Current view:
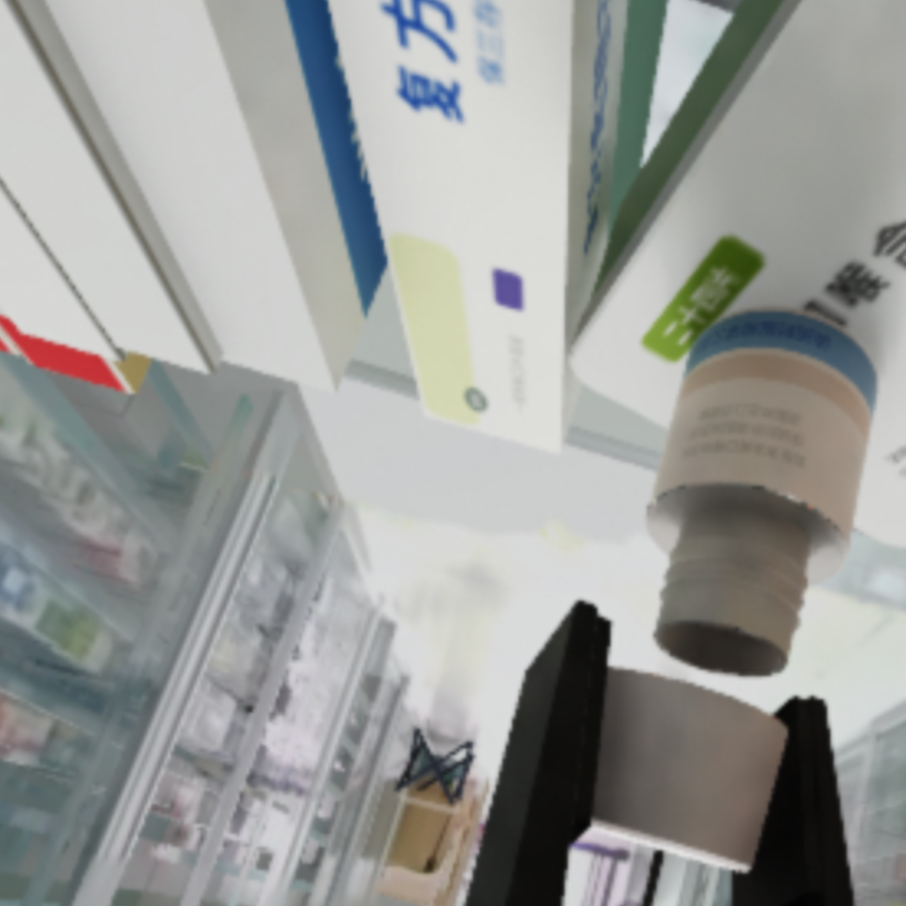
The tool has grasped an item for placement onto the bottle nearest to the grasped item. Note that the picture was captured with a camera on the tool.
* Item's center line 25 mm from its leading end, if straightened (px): [651, 834]

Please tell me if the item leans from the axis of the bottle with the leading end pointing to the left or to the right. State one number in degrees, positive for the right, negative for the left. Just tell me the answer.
3
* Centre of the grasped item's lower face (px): [682, 703]
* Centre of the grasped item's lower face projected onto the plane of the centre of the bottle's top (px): [696, 645]

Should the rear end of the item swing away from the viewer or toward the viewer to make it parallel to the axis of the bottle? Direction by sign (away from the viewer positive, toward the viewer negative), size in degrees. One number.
-7

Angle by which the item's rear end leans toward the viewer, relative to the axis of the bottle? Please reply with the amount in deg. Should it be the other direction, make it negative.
-7
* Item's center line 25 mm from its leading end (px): [644, 833]
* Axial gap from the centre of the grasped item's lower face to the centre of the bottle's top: 12.0 mm
